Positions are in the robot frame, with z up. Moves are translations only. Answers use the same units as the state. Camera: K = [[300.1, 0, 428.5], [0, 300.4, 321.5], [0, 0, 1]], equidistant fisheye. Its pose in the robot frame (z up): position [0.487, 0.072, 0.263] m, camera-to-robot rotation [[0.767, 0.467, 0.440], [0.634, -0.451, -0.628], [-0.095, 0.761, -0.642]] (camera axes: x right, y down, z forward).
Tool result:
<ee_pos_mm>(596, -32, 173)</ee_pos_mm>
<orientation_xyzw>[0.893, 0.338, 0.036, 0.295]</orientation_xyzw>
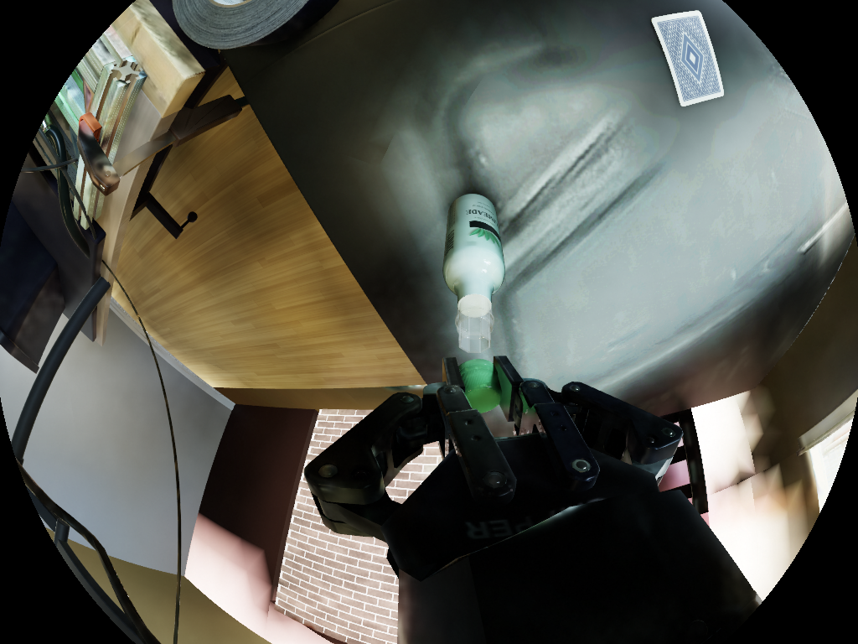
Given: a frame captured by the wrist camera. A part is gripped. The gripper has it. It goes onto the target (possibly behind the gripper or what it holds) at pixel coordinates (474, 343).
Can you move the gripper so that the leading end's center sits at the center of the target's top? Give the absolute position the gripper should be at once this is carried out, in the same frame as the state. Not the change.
(596, -32, 151)
